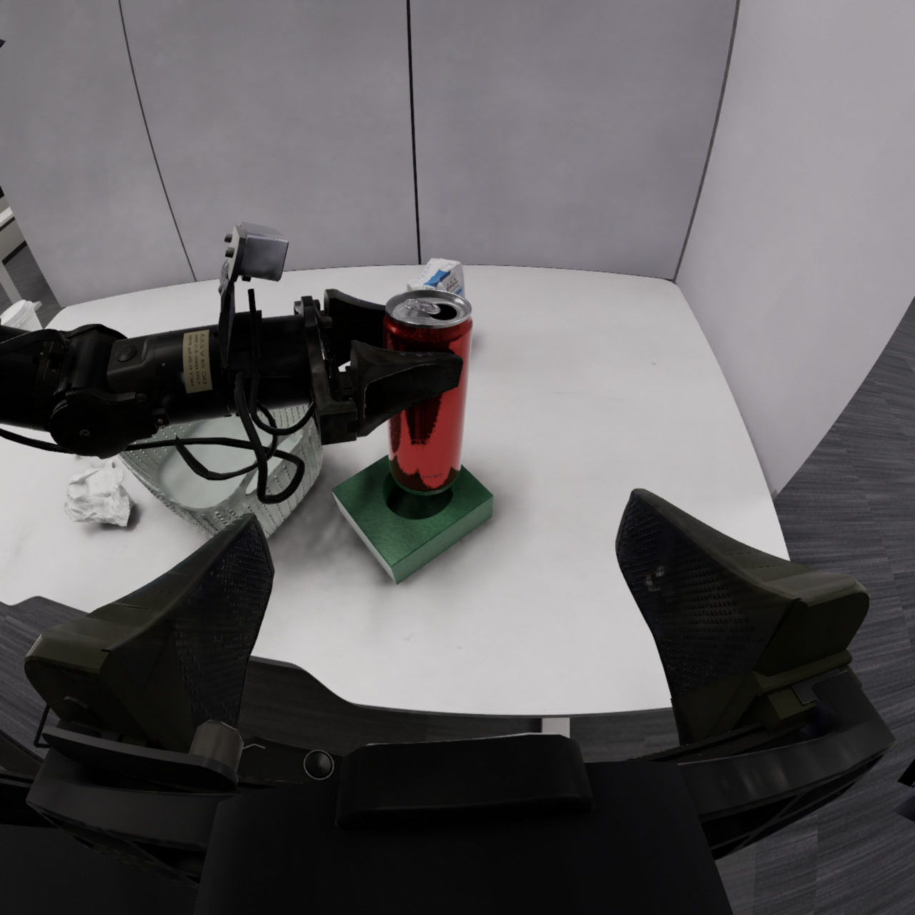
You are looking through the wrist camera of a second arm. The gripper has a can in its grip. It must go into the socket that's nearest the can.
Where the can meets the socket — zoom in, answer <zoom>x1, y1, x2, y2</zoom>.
<zoom>230, 220, 620, 610</zoom>
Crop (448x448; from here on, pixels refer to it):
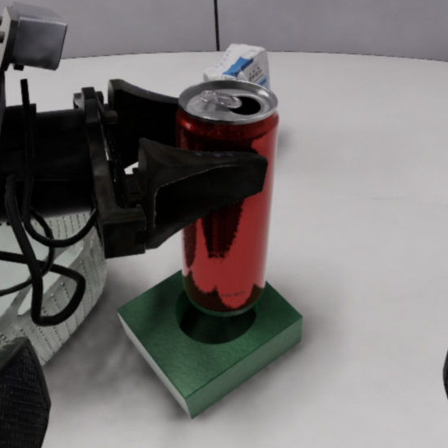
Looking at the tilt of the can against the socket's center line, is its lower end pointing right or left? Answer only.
Left
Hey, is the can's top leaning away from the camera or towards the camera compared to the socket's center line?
Away
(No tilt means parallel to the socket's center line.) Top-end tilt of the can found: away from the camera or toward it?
The top end is tilted 8° away from the camera.
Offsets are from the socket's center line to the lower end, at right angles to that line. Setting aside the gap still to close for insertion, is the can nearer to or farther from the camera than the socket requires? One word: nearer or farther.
farther
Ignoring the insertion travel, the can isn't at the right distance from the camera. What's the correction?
Bring it closer to the camera.
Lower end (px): (223, 289)
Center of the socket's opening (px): (215, 308)
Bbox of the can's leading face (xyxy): [186, 264, 260, 317]
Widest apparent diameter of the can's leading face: 74 px
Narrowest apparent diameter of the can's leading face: 52 px
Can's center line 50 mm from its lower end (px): (224, 235)
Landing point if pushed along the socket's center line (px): (224, 294)
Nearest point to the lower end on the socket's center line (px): (215, 303)
